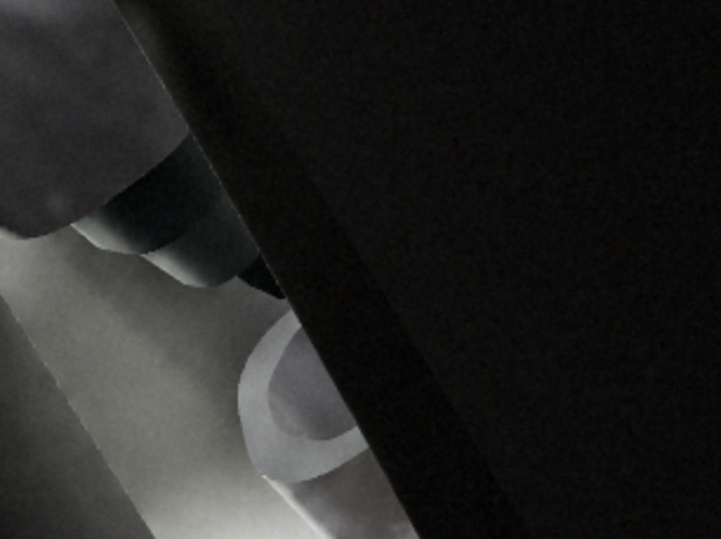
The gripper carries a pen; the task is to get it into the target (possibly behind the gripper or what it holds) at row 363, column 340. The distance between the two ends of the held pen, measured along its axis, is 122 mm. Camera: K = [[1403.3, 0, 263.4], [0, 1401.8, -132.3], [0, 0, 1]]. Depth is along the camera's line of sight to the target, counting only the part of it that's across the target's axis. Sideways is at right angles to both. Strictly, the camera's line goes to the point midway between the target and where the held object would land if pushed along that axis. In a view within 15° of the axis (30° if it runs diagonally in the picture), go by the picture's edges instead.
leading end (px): [282, 295]
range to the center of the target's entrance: 9.7 cm
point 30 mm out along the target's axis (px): [64, 33]
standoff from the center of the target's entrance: 8.8 mm
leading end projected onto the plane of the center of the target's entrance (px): [357, 385]

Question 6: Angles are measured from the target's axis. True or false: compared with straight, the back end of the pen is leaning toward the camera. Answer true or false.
true

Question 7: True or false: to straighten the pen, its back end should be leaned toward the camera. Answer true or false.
false

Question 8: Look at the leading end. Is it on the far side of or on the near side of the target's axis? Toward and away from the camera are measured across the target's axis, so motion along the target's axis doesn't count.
near side

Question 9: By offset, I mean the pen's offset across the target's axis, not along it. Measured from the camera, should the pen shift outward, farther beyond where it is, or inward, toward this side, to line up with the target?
Outward
